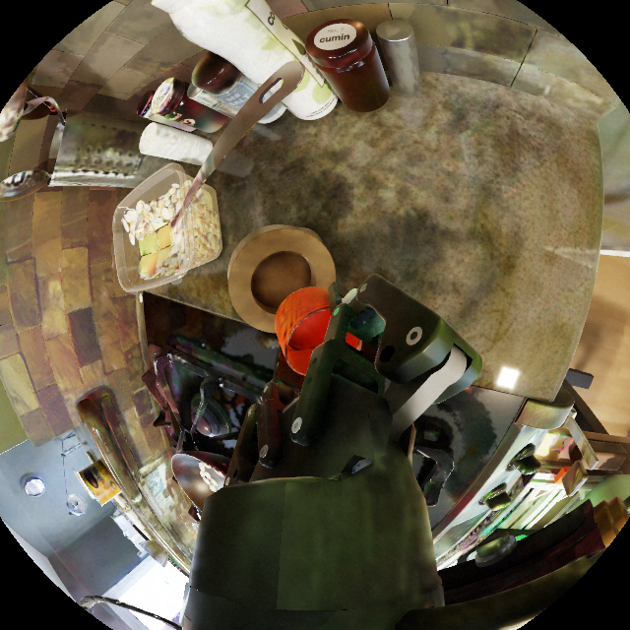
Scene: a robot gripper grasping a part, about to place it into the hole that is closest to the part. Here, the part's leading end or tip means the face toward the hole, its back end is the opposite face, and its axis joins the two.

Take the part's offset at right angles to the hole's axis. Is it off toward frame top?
No
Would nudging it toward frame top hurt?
No
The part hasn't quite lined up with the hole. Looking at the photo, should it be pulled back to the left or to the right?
It should be pulled back to the left.
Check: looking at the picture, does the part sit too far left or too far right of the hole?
Too far right
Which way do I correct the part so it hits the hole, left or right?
left
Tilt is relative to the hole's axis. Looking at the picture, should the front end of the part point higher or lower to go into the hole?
lower
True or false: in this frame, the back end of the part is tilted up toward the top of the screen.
False
